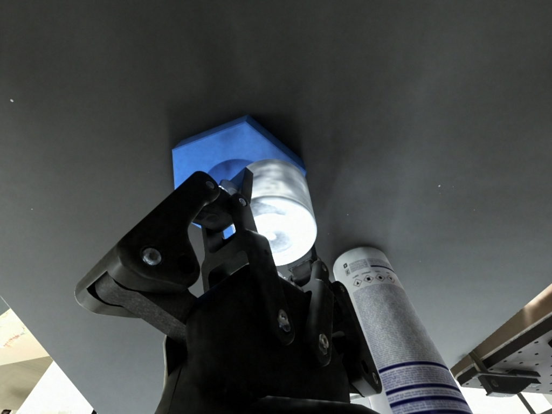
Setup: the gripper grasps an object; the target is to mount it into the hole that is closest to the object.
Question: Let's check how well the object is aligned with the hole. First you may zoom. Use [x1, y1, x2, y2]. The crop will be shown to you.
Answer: [140, 100, 380, 340]
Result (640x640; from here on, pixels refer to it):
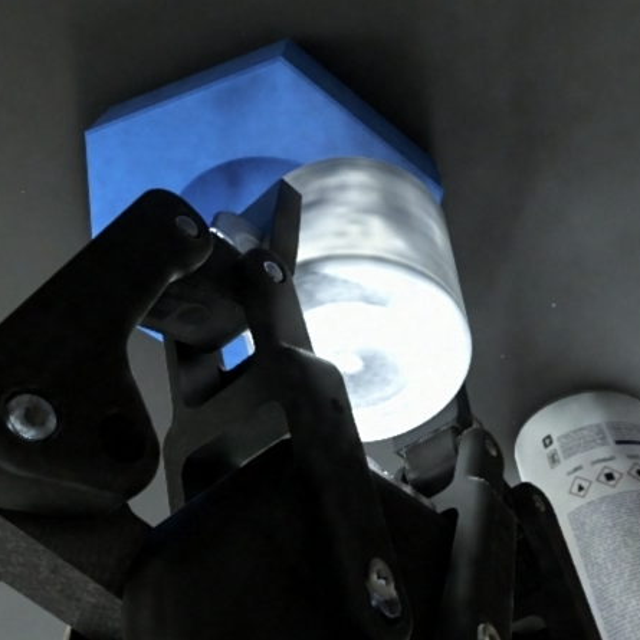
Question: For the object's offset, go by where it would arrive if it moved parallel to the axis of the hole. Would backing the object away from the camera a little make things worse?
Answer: No
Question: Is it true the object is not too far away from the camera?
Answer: Yes
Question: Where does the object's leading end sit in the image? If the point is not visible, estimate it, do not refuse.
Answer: (341, 247)
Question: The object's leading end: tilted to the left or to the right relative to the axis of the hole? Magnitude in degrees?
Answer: left, 1 deg
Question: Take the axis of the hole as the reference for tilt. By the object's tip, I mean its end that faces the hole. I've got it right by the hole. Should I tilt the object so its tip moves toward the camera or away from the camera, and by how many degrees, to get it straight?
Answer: Tip away from the camera, 3°
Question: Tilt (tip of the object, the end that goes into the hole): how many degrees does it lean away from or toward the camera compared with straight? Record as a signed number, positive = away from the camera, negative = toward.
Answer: -3°
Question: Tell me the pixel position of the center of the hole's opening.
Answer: (260, 251)
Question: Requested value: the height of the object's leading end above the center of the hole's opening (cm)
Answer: 0.24 cm
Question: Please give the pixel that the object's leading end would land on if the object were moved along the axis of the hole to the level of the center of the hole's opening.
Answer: (341, 243)
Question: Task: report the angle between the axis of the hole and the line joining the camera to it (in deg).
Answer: 31 deg
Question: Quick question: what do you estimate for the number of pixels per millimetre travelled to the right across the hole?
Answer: 3.3
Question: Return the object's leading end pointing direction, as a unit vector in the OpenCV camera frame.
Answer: [-0.01, -0.59, 0.80]
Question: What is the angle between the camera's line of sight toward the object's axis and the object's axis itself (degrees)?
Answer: 33 deg
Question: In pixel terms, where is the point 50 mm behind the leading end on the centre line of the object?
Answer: (338, 363)
